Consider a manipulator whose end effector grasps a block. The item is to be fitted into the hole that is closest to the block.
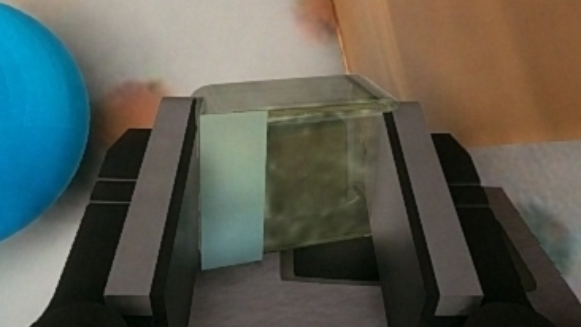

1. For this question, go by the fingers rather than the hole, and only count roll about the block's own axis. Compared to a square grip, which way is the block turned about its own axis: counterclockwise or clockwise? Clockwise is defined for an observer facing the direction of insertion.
Counterclockwise
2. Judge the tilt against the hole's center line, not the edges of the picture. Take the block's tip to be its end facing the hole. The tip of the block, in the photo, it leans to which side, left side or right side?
right
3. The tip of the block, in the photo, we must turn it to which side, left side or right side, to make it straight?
left
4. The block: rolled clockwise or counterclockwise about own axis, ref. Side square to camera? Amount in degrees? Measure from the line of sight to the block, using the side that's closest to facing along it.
Counterclockwise, 18°
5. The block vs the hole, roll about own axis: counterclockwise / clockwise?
Counterclockwise
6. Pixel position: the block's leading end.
(288, 235)
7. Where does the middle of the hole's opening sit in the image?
(399, 245)
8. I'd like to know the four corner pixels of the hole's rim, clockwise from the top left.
(291, 209), (485, 216), (527, 288), (293, 281)
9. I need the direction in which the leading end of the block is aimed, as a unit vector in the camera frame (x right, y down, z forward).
[-0.02, 0.95, 0.30]
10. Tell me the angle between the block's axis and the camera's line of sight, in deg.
53°
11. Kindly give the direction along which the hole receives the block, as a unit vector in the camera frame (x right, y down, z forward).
[-0.06, 0.95, 0.29]
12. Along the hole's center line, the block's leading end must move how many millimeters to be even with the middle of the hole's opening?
0.8 mm
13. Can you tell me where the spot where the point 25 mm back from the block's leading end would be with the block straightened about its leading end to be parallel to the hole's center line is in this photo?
(296, 108)
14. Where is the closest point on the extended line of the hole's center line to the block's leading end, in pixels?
(400, 241)
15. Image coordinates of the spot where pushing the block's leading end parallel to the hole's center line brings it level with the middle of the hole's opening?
(288, 239)
